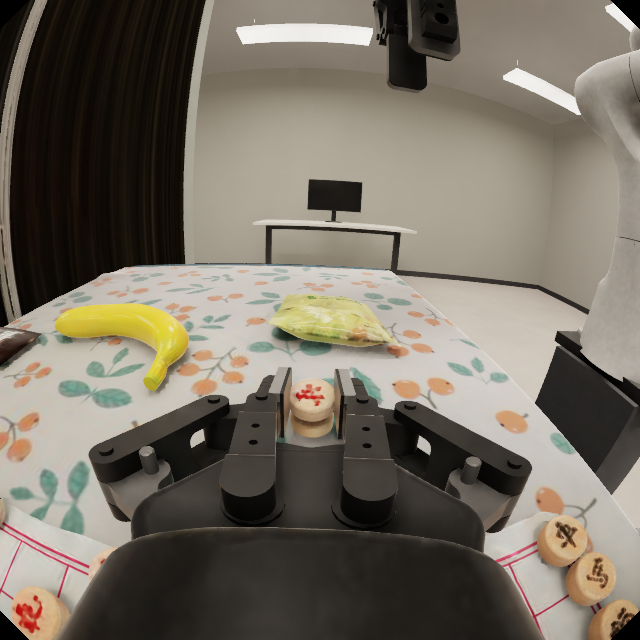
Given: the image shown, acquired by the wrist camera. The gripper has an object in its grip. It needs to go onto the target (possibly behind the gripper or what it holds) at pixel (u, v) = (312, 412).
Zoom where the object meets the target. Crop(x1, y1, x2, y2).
crop(270, 370, 370, 470)
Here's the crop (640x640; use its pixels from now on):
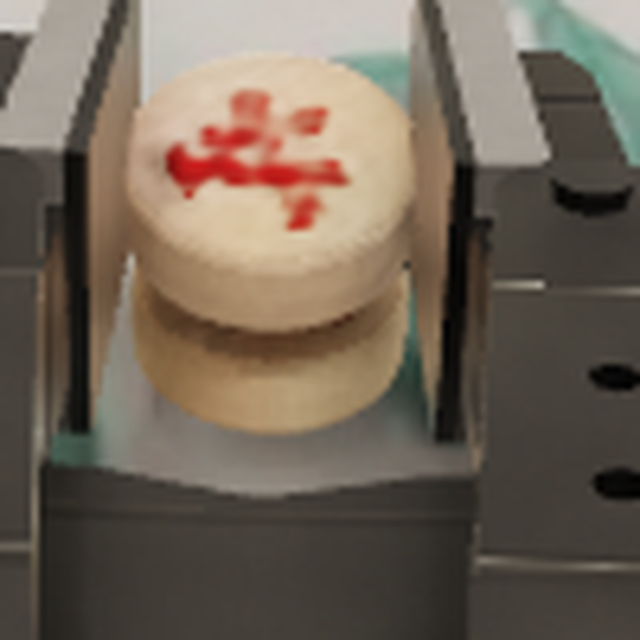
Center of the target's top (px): (271, 270)
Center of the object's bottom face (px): (270, 226)
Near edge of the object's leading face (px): (265, 339)
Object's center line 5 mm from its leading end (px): (271, 185)
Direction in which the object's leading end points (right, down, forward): [-0.03, 0.85, 0.52]
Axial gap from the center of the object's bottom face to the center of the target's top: 8.8 mm
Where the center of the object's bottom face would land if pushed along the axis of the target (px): (266, 305)
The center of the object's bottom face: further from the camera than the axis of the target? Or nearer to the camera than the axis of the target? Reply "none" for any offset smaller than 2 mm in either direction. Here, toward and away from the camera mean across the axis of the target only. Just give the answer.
Nearer
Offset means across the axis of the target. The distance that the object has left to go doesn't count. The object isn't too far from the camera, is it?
No, it isn't.
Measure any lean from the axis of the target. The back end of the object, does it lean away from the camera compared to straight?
No
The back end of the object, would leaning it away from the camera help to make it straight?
Yes
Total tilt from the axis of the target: 10 deg
